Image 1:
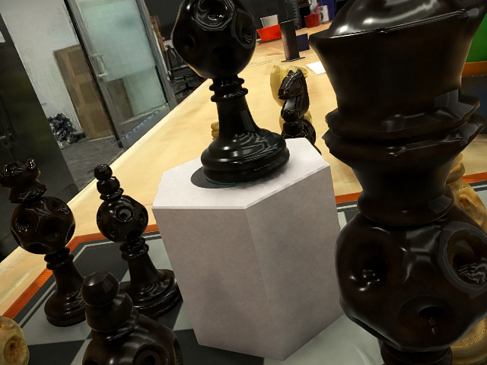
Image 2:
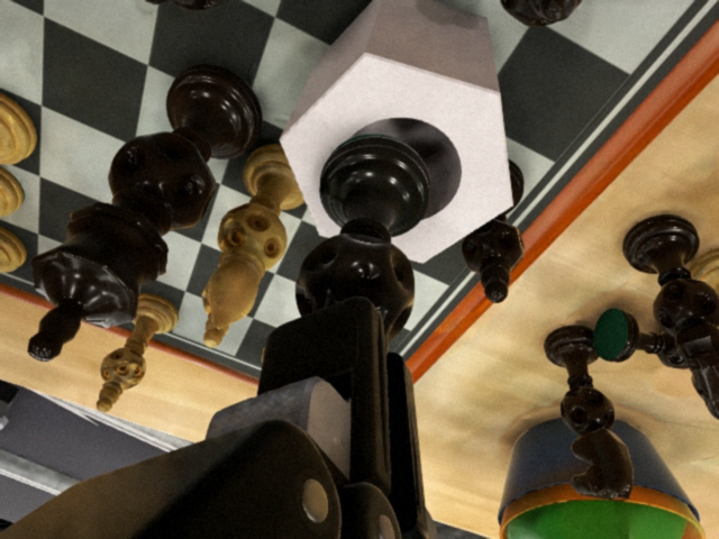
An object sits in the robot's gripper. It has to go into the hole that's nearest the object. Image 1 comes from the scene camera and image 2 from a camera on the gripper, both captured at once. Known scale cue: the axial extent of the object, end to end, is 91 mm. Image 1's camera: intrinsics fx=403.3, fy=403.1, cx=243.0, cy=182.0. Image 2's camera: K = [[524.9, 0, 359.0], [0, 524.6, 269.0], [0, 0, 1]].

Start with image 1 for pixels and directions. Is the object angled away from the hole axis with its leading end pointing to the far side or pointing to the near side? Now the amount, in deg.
0 deg
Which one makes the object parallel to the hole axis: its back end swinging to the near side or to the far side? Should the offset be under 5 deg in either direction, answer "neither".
neither
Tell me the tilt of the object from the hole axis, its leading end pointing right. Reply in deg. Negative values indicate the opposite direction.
0
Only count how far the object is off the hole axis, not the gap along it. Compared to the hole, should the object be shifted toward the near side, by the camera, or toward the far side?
Toward the far side, 5.7 mm.
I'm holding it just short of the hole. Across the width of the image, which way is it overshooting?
To the right.
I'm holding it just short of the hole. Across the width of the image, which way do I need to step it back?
To the left.
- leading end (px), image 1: [247, 166]
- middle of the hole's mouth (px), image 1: [236, 168]
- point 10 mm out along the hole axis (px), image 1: [230, 143]
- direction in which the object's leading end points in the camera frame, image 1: [0.23, 0.90, 0.36]
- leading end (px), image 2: [375, 182]
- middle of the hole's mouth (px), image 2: [398, 174]
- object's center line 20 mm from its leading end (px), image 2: [367, 224]
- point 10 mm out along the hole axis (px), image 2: [395, 193]
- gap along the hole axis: 1.5 mm
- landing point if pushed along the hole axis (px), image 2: [375, 179]
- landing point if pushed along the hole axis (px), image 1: [248, 170]
